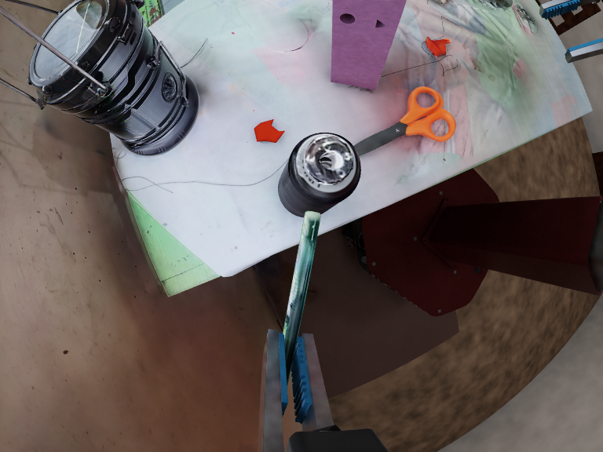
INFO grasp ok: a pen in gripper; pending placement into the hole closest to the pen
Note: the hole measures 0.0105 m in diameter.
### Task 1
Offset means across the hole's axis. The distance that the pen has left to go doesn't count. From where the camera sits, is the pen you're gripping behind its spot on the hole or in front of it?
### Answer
In front
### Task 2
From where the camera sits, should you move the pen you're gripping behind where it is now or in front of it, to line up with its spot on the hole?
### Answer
Behind
